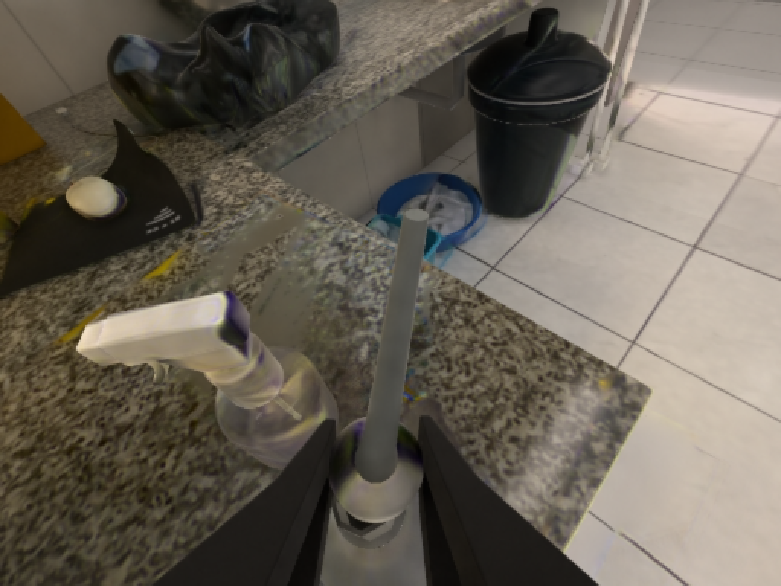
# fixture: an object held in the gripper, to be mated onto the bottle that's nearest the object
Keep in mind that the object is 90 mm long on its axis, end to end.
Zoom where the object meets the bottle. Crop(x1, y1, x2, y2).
crop(210, 336, 460, 586)
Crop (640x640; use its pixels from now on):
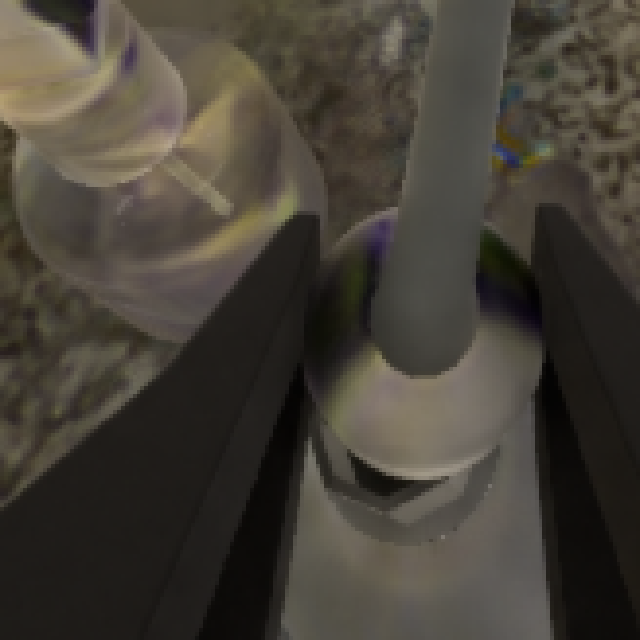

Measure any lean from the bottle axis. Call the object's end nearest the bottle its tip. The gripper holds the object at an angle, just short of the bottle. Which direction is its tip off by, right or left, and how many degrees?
Left, 9 degrees

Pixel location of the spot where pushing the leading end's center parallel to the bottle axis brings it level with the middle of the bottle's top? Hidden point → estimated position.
(428, 363)

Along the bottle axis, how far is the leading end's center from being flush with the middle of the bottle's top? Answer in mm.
Hard to tell when looking along the axis: probably 0 to 7 mm. A look from the side would settle it.

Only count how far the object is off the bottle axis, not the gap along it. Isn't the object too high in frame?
Yes

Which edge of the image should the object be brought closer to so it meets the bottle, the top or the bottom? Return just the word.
bottom

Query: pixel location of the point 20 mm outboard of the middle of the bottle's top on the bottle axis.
(349, 375)

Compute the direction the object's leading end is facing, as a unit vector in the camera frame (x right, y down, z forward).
[-0.04, 0.56, 0.83]

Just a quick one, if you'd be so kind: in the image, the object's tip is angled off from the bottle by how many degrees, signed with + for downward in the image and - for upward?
-4°

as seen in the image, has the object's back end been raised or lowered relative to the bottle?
it's been lowered.

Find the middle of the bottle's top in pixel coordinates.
(385, 412)

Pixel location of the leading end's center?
(422, 354)

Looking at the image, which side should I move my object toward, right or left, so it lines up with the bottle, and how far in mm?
Left, 5.0 mm

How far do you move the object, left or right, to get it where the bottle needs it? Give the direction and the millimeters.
5.0 mm left

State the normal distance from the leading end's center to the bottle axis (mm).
7.2 mm
